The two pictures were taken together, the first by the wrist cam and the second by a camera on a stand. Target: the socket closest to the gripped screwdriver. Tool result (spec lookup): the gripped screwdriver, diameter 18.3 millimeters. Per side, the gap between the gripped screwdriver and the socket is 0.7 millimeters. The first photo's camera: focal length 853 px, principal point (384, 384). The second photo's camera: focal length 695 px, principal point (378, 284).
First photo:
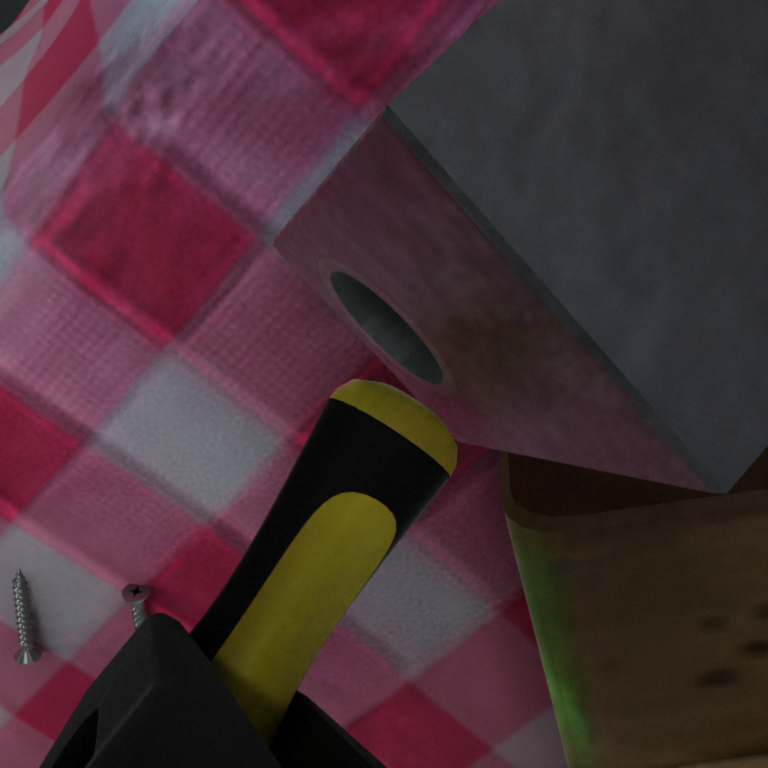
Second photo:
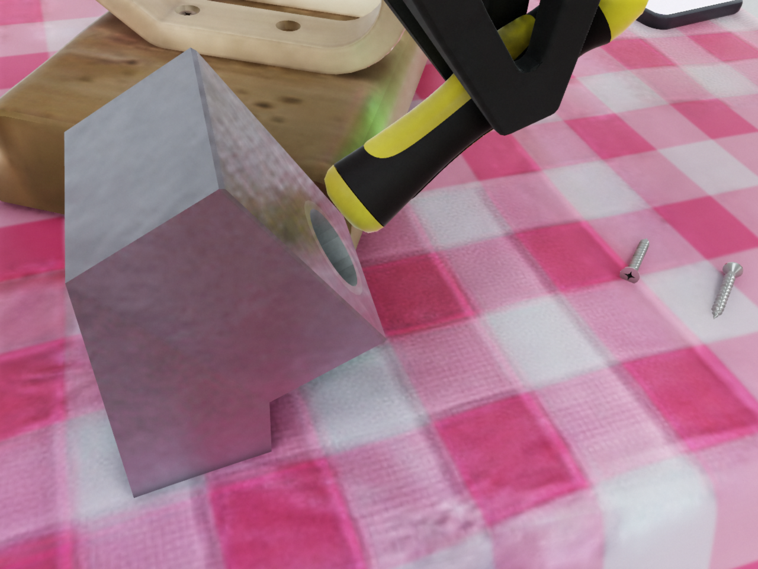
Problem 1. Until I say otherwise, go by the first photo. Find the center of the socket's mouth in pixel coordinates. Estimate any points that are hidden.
(385, 329)

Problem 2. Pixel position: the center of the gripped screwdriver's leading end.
(410, 405)

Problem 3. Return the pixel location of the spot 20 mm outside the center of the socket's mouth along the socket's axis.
(273, 441)

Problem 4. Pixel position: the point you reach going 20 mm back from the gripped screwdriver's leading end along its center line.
(324, 538)

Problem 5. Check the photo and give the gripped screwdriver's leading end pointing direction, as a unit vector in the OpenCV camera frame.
[0.54, -0.82, 0.18]

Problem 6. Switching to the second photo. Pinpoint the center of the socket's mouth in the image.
(334, 247)

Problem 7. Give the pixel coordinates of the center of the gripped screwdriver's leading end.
(341, 210)

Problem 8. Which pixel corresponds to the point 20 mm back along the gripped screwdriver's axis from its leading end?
(409, 154)

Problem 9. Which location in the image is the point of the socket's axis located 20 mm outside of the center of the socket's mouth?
(411, 203)

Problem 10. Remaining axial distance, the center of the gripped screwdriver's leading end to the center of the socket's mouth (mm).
4.4 mm

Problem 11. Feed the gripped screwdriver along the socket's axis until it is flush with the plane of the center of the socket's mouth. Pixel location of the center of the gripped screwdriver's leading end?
(325, 219)

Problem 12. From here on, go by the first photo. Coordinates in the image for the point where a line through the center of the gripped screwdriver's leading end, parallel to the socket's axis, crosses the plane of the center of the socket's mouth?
(433, 381)

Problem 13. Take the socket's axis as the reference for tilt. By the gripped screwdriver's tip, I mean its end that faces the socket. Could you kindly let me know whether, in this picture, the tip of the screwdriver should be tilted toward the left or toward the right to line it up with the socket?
The tip should be tilted toward the right.

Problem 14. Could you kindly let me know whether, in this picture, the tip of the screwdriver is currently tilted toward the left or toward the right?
The tip is tilted toward the left.

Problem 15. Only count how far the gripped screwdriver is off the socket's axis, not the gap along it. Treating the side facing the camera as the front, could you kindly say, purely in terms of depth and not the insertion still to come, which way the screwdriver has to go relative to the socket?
Toward the front

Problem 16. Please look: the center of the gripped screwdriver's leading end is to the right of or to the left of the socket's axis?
Right

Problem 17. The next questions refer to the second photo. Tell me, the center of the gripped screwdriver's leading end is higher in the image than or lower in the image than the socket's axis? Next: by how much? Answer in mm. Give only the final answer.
6.5 mm higher

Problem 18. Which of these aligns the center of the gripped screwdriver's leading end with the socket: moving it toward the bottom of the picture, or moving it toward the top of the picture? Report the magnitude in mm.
6.5 mm down

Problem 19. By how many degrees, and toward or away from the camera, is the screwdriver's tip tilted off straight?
6 degrees, toward the camera.

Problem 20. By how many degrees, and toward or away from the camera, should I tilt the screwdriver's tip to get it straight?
6 degrees, away from the camera.

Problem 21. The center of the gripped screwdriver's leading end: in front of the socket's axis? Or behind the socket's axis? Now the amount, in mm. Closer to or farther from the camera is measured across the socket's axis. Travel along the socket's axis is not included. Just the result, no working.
6.6 mm behind

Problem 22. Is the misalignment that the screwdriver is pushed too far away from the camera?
Yes
